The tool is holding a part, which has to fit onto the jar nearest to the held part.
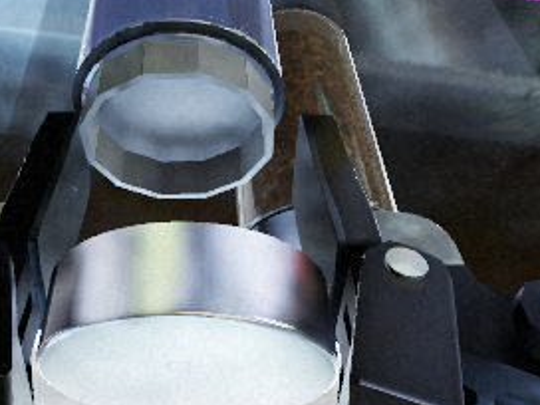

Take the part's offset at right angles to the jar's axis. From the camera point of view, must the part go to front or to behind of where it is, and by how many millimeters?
To front, 2.9 mm

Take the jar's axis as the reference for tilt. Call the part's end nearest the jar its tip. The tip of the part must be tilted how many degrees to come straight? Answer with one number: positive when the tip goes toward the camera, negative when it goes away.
-1.7°

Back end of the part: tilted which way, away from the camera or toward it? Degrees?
Away from the camera, 1.7°

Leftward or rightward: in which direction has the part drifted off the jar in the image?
Rightward
